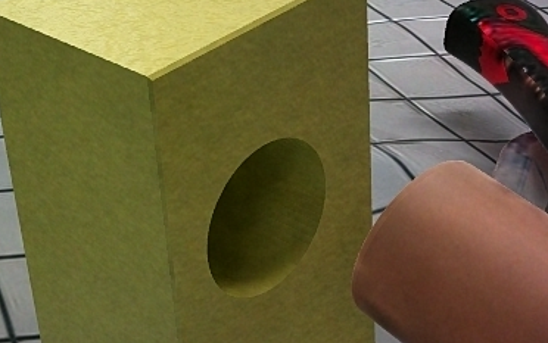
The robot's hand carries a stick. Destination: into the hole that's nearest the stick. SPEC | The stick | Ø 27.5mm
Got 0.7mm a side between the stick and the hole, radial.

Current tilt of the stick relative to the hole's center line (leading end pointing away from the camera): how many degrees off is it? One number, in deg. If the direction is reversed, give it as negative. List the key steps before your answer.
Leading end at (409, 234)
10 mm back along its center line: (462, 271)
If it were straight, that would be at (465, 258)
The difference has a component of 4.3 px farther from the camera
At about 3.38 px/mm, that's 4.3 / 3.38 = 1.3 mm
Its back end leans asin(1.3 / 10) = 7° that way, so its leading end points closer to the camera
So: -7
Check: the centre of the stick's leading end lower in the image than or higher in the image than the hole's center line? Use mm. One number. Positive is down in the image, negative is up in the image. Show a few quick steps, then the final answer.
Leading end at (409, 234), hole at (268, 218)
Gap along the axis ≈ 28.9 mm
Pushed straight in, it lands at (269, 171)
Its miss has a component of 43.3 px up in the image
Scale that way ≈ 5.95 px/mm
Offset = 43.3 / 5.95 = 7.3 mm
So: -7.3
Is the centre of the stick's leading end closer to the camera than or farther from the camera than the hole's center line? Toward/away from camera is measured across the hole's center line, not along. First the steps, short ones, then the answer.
Leading end at (409, 234), hole at (268, 218)
Gap along the axis ≈ 28.9 mm
Pushed straight in, it lands at (269, 171)
Its miss has a component of 19.0 px closer to the camera
Scale that way ≈ 3.6 px/mm
Offset = 19.0 / 3.6 = 5.3 mm
So: closer
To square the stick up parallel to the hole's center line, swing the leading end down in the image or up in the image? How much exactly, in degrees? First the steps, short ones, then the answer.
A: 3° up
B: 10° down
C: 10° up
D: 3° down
Leading end at (409, 234)
10 mm back along its center line: (462, 271)
If it were straight, that would be at (465, 258)
The difference has a component of 12.4 px down in the image
At about 6.82 px/mm, that's 12.4 / 6.82 = 1.8 mm
Its back end leans asin(1.8 / 10) = 10° that way, so its leading end points up in the image
So: B
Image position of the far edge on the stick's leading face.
(442, 248)
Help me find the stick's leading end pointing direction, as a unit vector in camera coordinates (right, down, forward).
[-0.62, -0.51, 0.59]
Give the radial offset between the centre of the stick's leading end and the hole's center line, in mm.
9.0 mm
